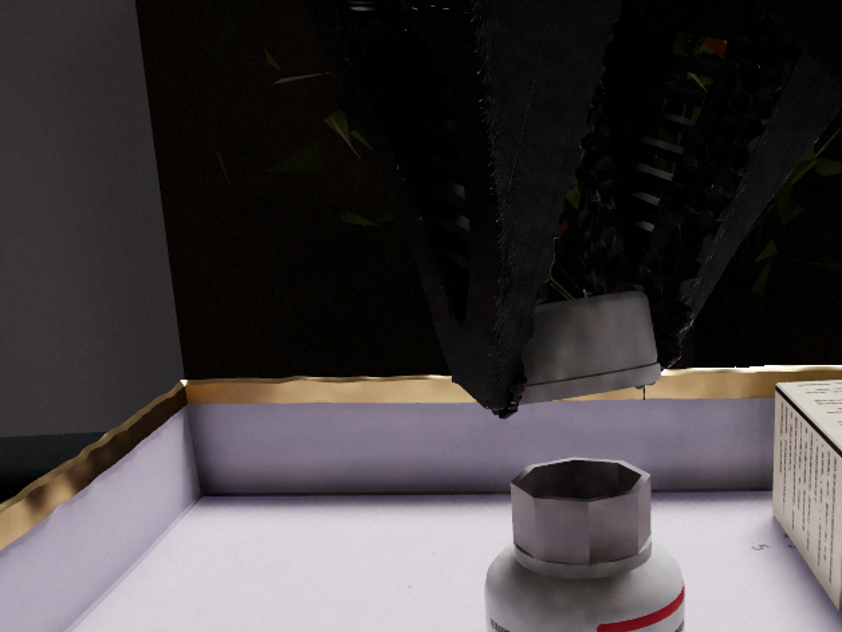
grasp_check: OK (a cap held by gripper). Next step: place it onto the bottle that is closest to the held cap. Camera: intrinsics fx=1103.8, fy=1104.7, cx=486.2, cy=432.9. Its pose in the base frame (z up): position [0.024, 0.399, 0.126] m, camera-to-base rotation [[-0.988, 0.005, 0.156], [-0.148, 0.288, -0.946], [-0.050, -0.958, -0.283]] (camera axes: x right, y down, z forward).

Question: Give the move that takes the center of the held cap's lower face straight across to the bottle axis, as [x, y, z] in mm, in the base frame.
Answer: [-0.6, 0.0, 0.0]
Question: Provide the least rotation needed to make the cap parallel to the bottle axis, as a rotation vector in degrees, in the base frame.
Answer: [-11, -8, 0]
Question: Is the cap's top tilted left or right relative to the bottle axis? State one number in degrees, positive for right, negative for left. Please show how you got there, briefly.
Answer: Bottom at (574,392)
10 mm back along its center line: (565,335)
If it were straight, that would be at (573,335)
The difference has a component of 7.4 px left
At about 5.9 px/mm, that's 7.4 / 5.9 = 1.3 mm
Its top leans asin(1.3 / 10) = 7° that way, so its bottom points right
=> -7
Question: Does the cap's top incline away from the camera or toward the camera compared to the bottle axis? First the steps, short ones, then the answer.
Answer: Bottom at (574,392)
10 mm back along its center line: (565,335)
If it were straight, that would be at (573,335)
The difference has a component of 2.4 px away from the camera
At about 1.19 px/mm, that's 2.4 / 1.19 = 2.0 mm
Its top leans asin(2.0 / 10) = 12° that way, so its bottom points toward the camera
=> Away
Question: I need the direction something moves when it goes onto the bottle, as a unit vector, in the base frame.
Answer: [0.00, 0.00, -1.00]
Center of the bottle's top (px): (580,478)
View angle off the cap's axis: 87 degrees
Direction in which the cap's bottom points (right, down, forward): [0.16, 0.98, 0.07]
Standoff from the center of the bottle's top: 15.5 mm
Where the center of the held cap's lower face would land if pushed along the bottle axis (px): (577,478)
